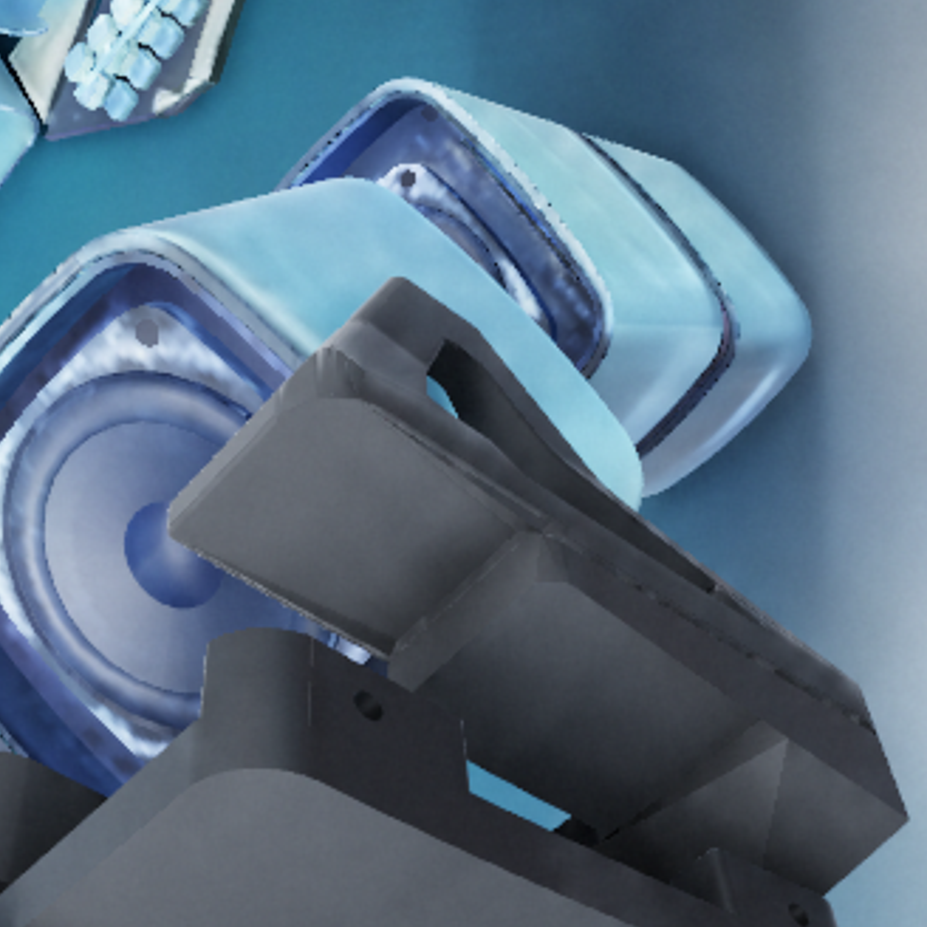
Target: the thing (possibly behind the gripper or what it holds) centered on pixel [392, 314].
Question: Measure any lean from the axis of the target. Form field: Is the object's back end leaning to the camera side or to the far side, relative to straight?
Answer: The back end leans 8° to the camera side.
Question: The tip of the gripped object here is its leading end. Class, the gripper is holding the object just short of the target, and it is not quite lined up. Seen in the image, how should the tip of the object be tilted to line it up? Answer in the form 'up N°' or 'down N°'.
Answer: down 12°
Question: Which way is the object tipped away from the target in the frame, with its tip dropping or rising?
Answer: rising
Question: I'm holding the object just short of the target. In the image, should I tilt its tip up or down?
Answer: Down
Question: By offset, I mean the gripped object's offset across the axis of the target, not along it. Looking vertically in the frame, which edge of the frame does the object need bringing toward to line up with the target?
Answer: The top edge
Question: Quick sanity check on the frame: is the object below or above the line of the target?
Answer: Below
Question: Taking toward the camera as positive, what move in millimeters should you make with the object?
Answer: -19 mm
